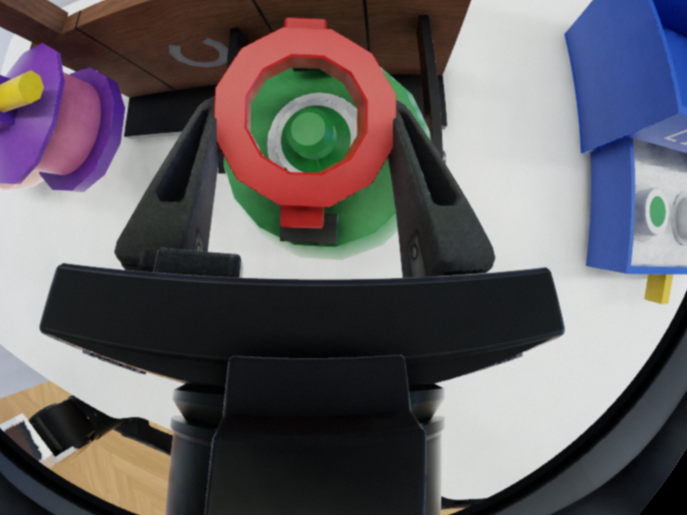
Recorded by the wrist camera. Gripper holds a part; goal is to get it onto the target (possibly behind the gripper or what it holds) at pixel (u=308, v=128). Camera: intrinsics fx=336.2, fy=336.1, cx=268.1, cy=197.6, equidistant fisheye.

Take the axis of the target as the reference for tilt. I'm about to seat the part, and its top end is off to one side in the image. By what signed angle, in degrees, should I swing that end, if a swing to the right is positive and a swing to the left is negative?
-15°

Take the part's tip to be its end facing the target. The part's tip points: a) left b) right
a

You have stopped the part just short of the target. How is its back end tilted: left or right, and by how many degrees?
Right, 15°

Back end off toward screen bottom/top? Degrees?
Toward screen bottom, 9°

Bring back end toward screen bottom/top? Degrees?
Toward screen top, 9°

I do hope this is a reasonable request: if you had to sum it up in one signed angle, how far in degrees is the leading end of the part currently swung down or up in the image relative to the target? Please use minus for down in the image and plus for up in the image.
+9°
